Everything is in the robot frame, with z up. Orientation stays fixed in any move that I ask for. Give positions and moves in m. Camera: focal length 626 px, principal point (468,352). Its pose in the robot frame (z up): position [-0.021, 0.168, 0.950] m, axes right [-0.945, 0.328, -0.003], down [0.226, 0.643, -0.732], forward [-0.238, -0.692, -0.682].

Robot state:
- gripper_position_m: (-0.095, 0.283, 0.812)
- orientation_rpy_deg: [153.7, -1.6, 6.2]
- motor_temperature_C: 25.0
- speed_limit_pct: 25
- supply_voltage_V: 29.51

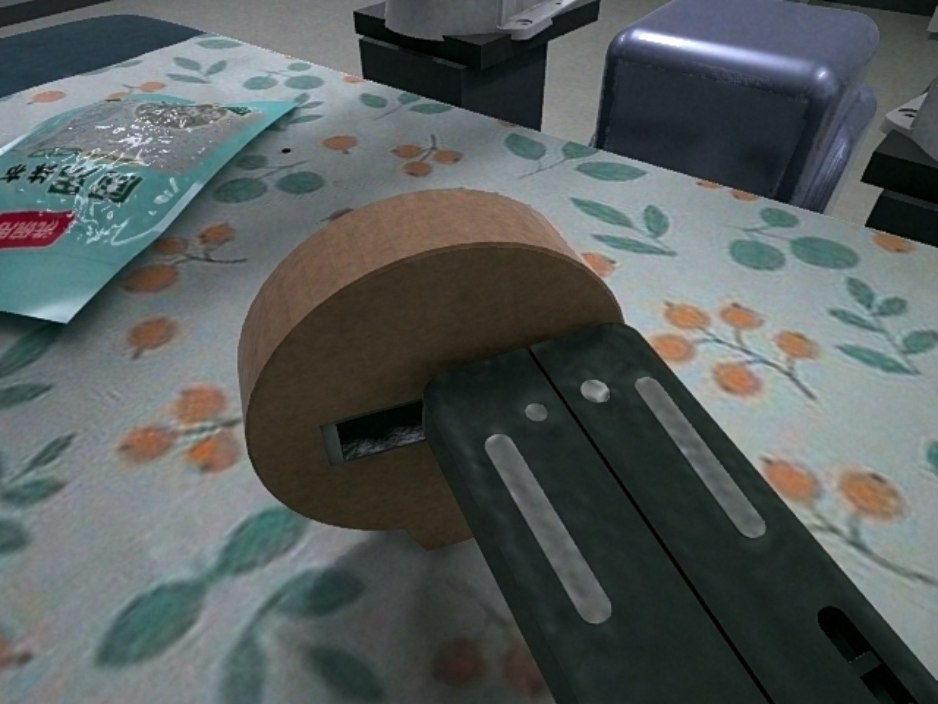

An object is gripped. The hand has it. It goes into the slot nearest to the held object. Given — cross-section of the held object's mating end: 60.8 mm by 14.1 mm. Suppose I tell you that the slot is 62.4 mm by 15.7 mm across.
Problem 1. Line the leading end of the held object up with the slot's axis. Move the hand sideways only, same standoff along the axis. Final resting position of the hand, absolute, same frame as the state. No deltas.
(-0.077, 0.283, 0.795)
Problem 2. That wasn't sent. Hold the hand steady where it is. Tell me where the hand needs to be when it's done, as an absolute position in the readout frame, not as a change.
(-0.095, 0.283, 0.812)
